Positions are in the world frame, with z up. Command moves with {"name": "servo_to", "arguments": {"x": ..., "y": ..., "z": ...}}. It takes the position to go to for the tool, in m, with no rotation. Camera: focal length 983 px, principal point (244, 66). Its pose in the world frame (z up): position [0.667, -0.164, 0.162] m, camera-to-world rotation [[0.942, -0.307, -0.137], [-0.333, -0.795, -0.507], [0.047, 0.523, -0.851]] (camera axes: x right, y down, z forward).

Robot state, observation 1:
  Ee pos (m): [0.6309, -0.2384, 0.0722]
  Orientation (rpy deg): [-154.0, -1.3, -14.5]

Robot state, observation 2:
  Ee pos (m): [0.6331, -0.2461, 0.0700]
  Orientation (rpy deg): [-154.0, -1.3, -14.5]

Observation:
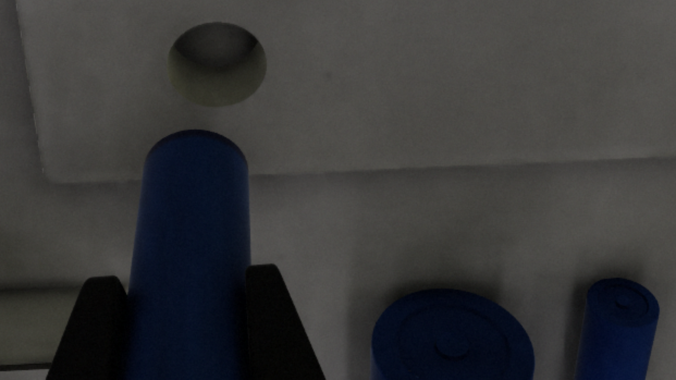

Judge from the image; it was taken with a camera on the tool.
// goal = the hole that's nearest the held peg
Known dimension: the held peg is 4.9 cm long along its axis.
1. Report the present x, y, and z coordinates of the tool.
[0.6331, -0.2461, 0.0700]
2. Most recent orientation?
[-154.0, -1.3, -14.5]
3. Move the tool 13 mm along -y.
{"name": "servo_to", "arguments": {"x": 0.6331, "y": -0.2591, "z": 0.0700}}
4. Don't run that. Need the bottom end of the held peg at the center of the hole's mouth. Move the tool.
{"name": "servo_to", "arguments": {"x": 0.6381, "y": -0.2431, "z": 0.0472}}
